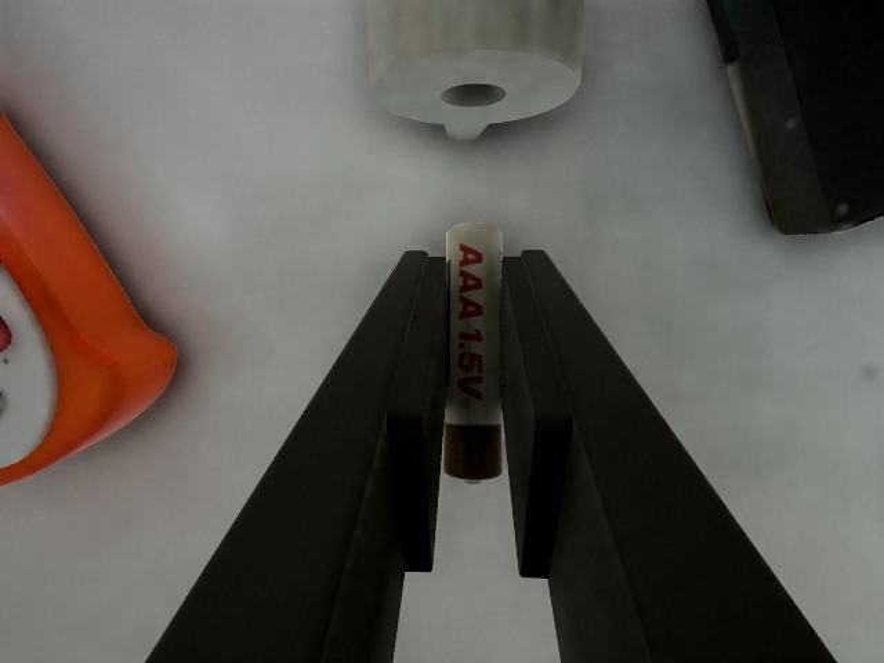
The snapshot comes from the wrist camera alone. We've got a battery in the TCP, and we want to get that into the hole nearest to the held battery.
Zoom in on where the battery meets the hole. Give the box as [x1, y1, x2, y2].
[250, 0, 790, 540]
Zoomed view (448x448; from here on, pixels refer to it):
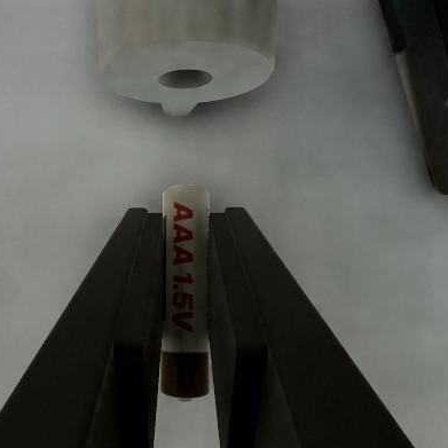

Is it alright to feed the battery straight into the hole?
Not yet. Swing the battery's back end 19° away from the camera, pivoting on its leading end. Then slide it straight in.

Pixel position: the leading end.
(185, 192)

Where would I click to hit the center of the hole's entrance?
(185, 79)

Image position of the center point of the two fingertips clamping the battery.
(185, 261)

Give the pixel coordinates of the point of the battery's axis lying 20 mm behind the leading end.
(185, 281)

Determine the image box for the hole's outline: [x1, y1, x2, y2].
[158, 69, 212, 88]

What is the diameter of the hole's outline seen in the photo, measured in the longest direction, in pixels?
55

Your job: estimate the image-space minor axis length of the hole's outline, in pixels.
19

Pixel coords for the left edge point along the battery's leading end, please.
(162, 192)

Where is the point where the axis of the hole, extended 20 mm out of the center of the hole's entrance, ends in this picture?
(185, 179)

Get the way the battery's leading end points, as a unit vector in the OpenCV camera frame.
[0.01, -0.99, 0.13]

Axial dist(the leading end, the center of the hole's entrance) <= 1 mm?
No

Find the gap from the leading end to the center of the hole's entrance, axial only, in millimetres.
22.7

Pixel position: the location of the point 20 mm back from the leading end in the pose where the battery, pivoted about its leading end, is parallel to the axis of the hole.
(185, 280)

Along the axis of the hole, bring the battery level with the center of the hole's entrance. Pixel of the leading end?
(186, 80)
